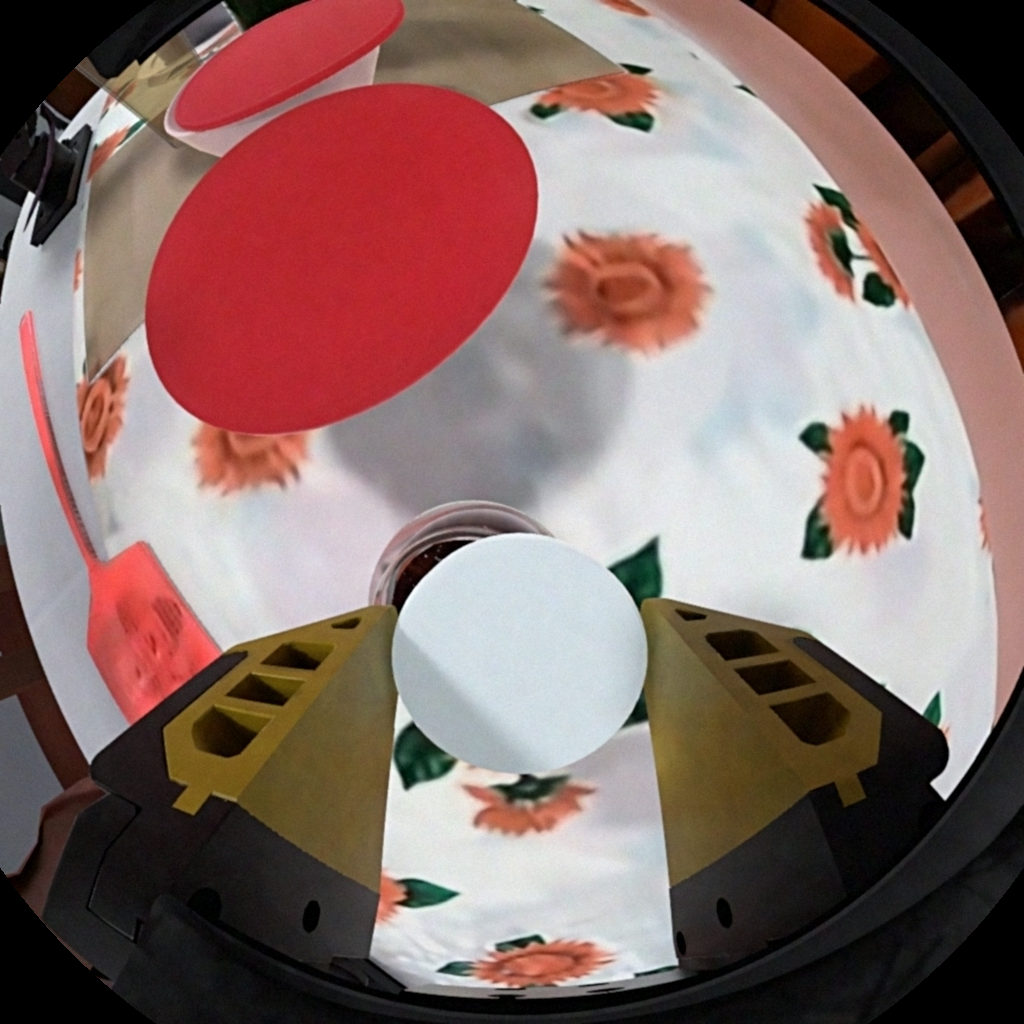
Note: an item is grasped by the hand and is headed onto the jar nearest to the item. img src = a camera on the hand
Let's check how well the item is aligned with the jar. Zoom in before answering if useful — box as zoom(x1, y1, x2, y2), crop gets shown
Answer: zoom(330, 380, 870, 920)
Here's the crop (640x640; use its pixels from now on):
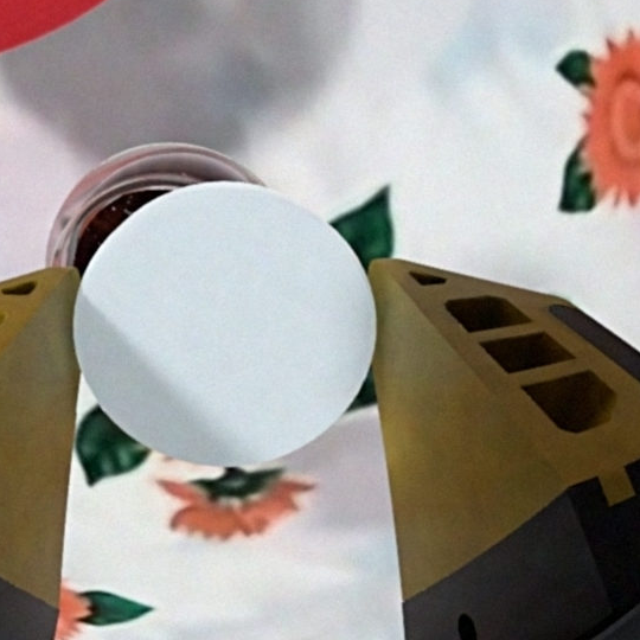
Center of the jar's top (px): (159, 295)
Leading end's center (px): (224, 323)
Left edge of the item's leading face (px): (87, 290)
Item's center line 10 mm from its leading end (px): (225, 340)
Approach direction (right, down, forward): [0.02, -0.02, 1.00]
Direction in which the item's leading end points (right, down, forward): [0.01, -0.01, 1.00]
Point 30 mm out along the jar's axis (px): (135, 347)
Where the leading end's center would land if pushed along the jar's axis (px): (224, 308)
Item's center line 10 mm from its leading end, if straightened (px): (224, 341)
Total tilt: 1°
